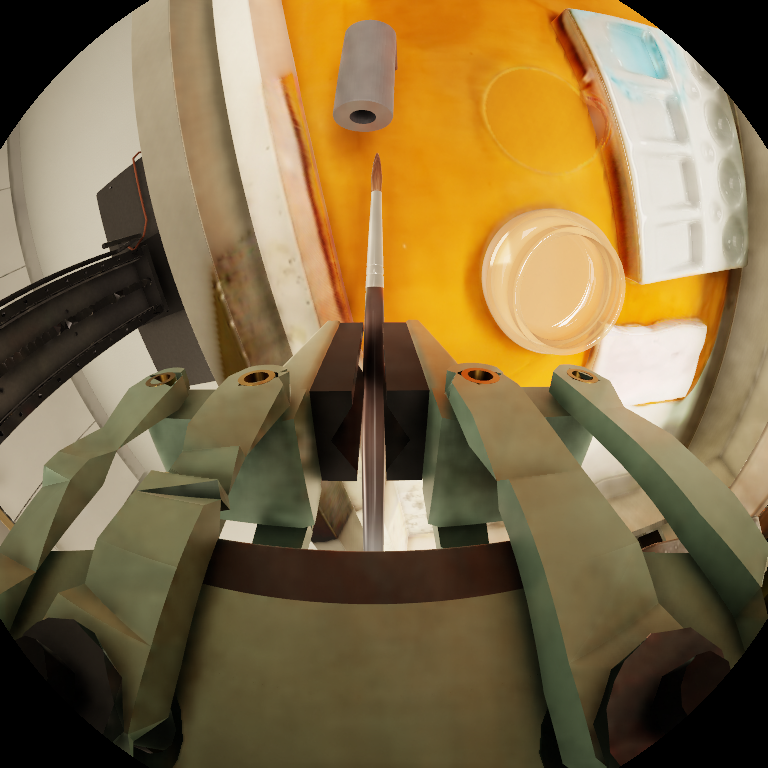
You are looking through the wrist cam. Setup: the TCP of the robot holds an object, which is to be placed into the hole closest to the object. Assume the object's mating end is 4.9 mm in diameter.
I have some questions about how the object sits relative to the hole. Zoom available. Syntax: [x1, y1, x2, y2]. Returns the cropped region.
[290, 90, 470, 270]
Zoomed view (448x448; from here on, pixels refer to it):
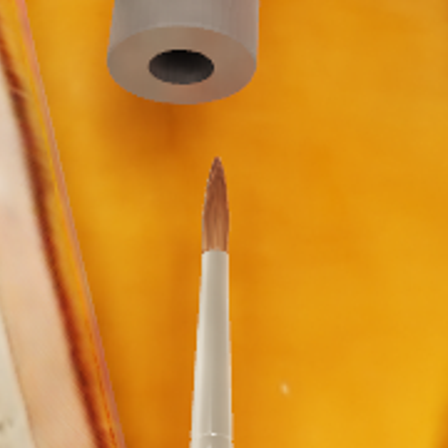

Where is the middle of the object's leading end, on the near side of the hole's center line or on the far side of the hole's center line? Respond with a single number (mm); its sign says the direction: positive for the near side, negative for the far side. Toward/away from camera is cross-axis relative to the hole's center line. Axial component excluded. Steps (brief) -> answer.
Leading end at (217, 156), hole at (181, 67)
Gap along the axis ≈ 6.4 mm
Pushed straight in, it lands at (219, 124)
Its miss has a component of 55.3 px to the far side
Scale that way ≈ 3.5 px/mm
Offset = 55.3 / 3.5 = 15.8 mm
=> -15.8

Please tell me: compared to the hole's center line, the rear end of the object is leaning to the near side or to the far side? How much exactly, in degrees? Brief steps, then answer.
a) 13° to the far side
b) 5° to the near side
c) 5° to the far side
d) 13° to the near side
If it were straight, the object would be seen about 60° from end-on
It's seen about 55° from end-on
Its rear end leans 60 - 55 = 5° to the near side, so its leading end points to the far side
=> b

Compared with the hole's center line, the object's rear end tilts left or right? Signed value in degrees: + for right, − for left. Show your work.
Leading end at (217, 156)
30 mm back along its center line: (213, 324)
If it were straight, that would be at (209, 331)
The difference has a component of 3.9 px right
At about 7.04 px/mm, that's 3.9 / 7.04 = 0.6 mm
Its rear end leans asin(0.6 / 30) = 1° that way, so its leading end points left
=> +1

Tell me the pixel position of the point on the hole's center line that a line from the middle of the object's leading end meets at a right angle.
(178, 101)
